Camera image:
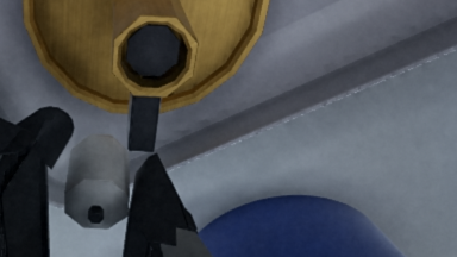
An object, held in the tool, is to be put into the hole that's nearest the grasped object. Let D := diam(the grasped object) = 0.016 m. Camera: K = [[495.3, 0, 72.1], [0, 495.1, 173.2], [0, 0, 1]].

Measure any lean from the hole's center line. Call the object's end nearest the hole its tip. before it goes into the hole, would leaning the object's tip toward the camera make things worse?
yes
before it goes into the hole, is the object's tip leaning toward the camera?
yes
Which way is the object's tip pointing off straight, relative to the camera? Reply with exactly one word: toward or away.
toward
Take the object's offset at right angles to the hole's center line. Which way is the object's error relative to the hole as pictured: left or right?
Left
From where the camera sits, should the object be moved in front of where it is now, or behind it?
in front
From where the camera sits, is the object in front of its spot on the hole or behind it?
behind
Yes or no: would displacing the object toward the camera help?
Yes
